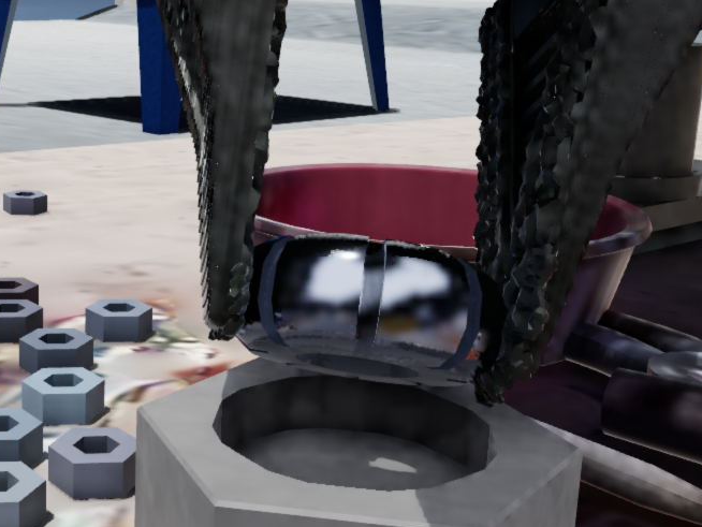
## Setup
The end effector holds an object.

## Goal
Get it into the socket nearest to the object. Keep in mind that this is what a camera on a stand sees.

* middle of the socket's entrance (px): [352, 425]

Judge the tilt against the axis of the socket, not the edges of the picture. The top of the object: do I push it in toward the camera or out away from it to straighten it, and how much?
In toward the camera, 27 degrees

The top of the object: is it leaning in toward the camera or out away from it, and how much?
Out away from the camera, 27 degrees

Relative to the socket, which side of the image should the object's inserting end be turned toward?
Right

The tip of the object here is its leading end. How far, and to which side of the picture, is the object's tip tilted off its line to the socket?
3° to the left
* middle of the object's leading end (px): [356, 365]
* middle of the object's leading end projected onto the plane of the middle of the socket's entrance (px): [353, 425]
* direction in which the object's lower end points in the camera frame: [-0.16, 0.96, -0.25]
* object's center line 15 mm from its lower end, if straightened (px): [363, 265]
